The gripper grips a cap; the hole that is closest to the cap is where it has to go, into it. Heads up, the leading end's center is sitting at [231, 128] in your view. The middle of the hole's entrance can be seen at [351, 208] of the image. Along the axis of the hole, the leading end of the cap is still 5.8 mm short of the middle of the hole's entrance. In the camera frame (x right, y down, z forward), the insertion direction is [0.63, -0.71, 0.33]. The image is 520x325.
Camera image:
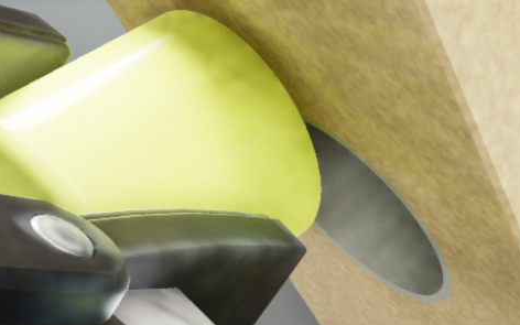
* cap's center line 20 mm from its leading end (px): [100, 207]
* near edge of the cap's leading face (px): [280, 79]
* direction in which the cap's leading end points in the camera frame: [0.61, -0.55, 0.57]
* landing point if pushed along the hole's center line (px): [263, 98]
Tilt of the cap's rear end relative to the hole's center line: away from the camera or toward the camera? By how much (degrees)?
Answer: toward, 14°
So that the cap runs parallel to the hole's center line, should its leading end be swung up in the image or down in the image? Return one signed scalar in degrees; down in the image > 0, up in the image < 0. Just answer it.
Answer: -9
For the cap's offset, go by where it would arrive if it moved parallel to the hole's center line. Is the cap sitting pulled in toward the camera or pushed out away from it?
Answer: Pulled in toward the camera, 5.4 mm.
